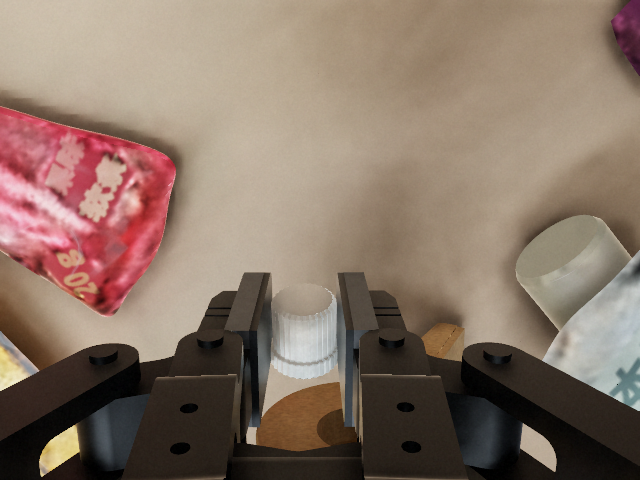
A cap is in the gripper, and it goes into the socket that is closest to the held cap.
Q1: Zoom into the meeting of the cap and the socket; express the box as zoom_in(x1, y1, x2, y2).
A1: zoom_in(190, 200, 470, 480)
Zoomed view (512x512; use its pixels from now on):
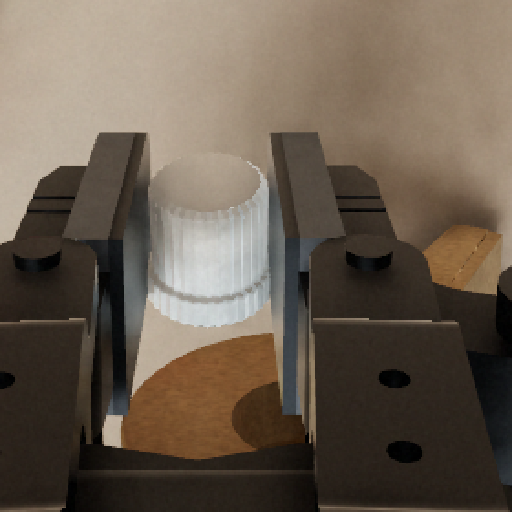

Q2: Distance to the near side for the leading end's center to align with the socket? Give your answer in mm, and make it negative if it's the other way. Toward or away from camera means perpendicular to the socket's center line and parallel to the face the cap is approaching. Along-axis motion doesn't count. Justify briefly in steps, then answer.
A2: Leading end at (210, 287), socket at (305, 417)
Gap along the axis ≈ 22.6 mm
Pushed straight in, it lands at (211, 429)
Its miss has a component of 12.9 px to the near side
Scale that way ≈ 3.75 px/mm
Offset = 12.9 / 3.75 = 3.4 mm
Final answer: -3.4

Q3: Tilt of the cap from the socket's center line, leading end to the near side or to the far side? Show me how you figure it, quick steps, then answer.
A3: Leading end at (210, 287)
10 mm back along its center line: (209, 229)
If it were straight, that would be at (209, 221)
The difference has a component of 6.6 px to the near side
At about 2.82 px/mm, that's 6.6 / 2.82 = 2.3 mm
Its rear end leans asin(2.3 / 10) = 13° that way, so its leading end points to the far side
Final answer: far side

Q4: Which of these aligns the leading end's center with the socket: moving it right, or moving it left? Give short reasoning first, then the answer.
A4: Leading end at (210, 287), socket at (305, 417)
Gap along the axis ≈ 22.6 mm
Pushed straight in, it lands at (211, 429)
Its miss has a component of 93.4 px left
Scale that way ≈ 6.79 px/mm
Offset = 93.4 / 6.79 = 13.8 mm
Final answer: right

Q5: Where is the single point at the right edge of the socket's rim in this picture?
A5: (380, 417)

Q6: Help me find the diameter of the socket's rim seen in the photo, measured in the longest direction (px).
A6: 147 px

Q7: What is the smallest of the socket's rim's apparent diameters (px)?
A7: 82 px

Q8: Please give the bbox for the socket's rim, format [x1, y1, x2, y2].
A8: [231, 379, 379, 460]

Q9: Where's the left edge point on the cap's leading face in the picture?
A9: (144, 286)

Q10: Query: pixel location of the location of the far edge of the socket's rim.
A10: (302, 378)

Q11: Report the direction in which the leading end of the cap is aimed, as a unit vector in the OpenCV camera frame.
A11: [-0.01, 0.88, 0.48]

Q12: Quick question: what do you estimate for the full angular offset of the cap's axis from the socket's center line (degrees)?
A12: 14 degrees
